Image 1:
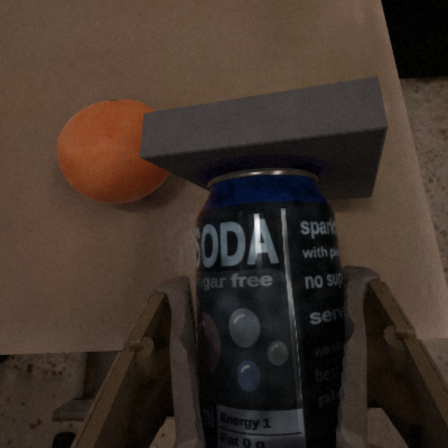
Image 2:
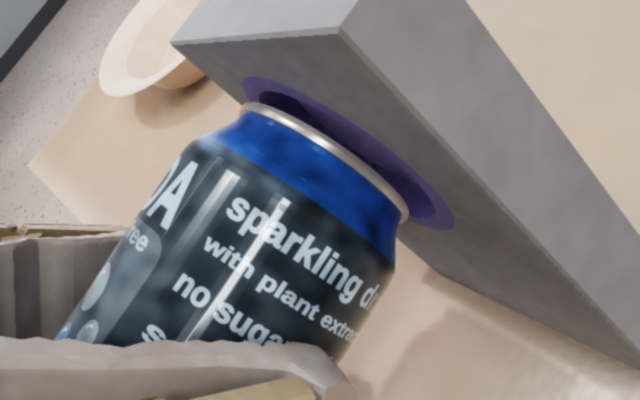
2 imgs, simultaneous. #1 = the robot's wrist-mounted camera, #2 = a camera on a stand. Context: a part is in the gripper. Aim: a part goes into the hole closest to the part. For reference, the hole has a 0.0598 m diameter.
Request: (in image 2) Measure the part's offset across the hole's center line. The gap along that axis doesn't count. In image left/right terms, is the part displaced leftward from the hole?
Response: Yes
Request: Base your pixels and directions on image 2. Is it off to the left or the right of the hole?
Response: left
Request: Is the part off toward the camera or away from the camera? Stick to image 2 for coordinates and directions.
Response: toward the camera
